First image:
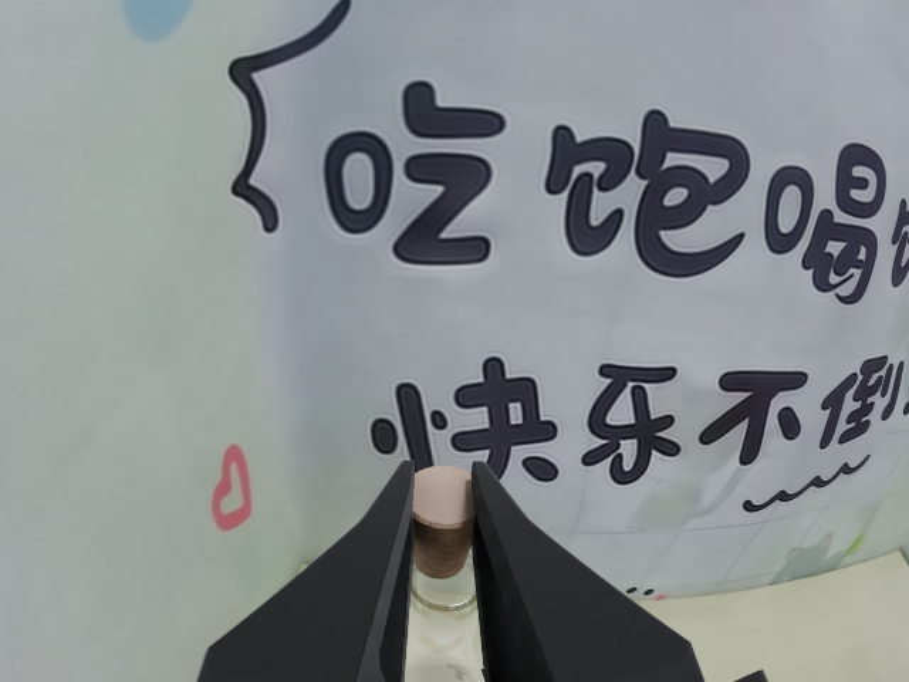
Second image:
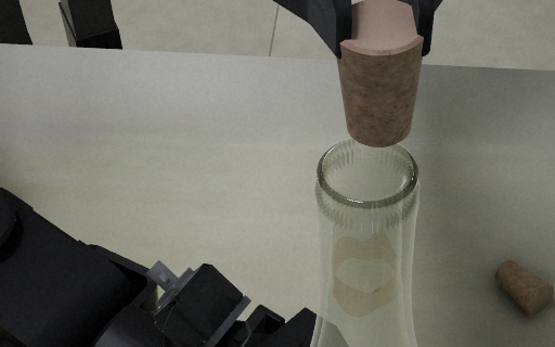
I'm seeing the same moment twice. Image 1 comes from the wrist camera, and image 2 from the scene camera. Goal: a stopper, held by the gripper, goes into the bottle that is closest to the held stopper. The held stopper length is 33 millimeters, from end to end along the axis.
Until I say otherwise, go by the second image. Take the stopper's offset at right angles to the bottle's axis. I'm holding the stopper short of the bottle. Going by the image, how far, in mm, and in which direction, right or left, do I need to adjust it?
3 mm, left
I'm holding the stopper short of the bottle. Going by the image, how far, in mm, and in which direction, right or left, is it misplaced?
3 mm, right
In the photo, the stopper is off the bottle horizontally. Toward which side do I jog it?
The left side
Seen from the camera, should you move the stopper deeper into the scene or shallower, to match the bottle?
Shallower
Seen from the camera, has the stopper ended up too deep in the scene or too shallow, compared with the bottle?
Too deep
